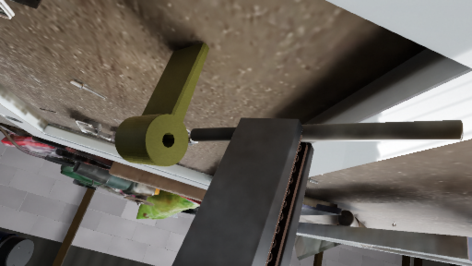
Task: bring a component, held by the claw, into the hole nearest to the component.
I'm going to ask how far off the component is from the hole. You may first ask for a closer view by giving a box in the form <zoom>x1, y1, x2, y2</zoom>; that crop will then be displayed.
<zoom>150, 60, 270, 180</zoom>
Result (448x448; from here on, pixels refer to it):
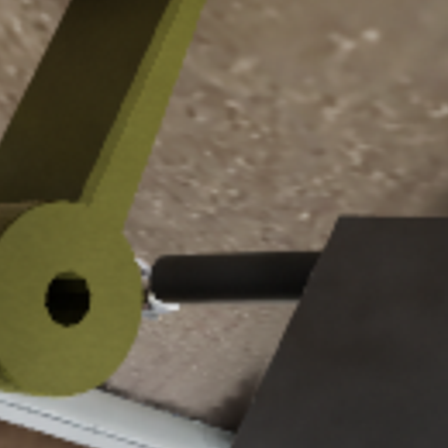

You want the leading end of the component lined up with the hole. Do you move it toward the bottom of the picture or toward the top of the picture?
Down

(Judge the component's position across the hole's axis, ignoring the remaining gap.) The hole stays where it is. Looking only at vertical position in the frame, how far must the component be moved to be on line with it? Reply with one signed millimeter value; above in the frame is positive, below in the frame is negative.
-2 mm

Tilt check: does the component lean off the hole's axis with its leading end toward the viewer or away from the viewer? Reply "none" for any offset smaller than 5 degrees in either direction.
Toward

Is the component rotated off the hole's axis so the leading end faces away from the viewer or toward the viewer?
Toward

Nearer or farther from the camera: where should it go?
farther

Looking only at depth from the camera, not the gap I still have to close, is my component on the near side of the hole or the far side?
It's on the near side.
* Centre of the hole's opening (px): x=68, y=298
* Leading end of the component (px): x=163, y=279
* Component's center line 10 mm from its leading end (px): x=234, y=278
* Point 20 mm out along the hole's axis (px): x=174, y=300
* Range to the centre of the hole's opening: 13.6 cm
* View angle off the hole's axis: 37 degrees
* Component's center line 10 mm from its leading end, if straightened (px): x=226, y=279
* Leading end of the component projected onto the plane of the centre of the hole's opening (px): x=51, y=280
